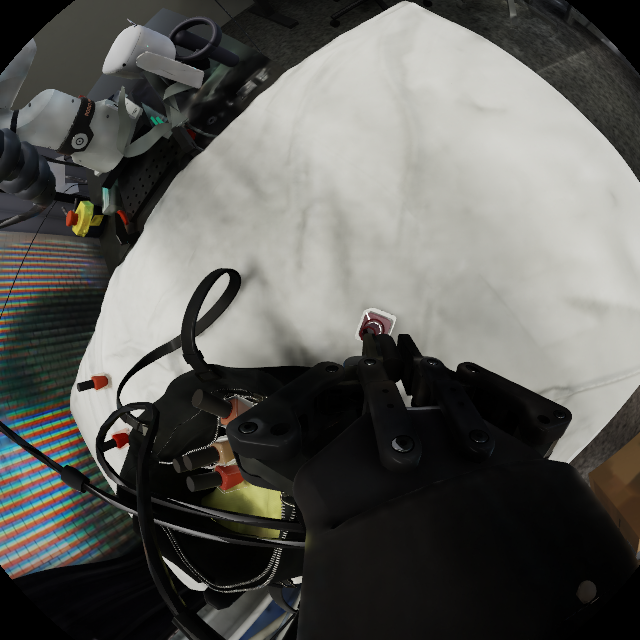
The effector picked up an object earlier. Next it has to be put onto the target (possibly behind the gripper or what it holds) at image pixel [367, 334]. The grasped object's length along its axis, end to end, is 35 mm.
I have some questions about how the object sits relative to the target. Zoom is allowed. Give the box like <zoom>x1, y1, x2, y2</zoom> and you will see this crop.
<zoom>330, 310, 430, 410</zoom>
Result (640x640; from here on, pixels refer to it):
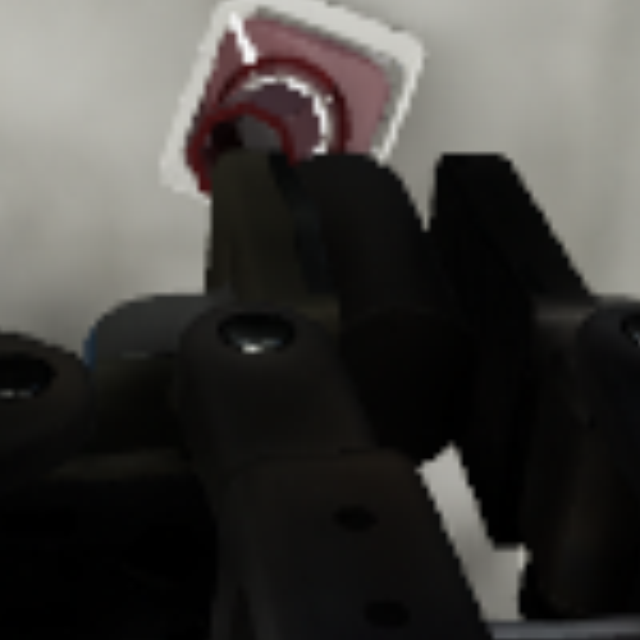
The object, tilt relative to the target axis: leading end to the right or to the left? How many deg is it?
left, 14.7°
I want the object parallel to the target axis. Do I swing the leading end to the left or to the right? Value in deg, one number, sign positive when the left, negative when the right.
-14.7
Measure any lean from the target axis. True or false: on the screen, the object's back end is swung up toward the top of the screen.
False
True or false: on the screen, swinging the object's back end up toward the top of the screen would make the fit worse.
False
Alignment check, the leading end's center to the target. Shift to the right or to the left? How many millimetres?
left, 12 mm
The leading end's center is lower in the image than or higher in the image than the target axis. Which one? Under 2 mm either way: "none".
lower
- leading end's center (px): (334, 224)
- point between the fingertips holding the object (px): (352, 244)
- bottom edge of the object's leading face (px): (328, 296)
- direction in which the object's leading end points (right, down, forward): [0.06, -0.34, 0.94]
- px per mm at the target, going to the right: 8.8
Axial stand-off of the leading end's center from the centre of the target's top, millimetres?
Unclear from nearly end-on: roughly 0 to 21 mm. A look from the side would settle it.
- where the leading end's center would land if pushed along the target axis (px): (347, 202)
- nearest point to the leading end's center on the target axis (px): (221, 175)
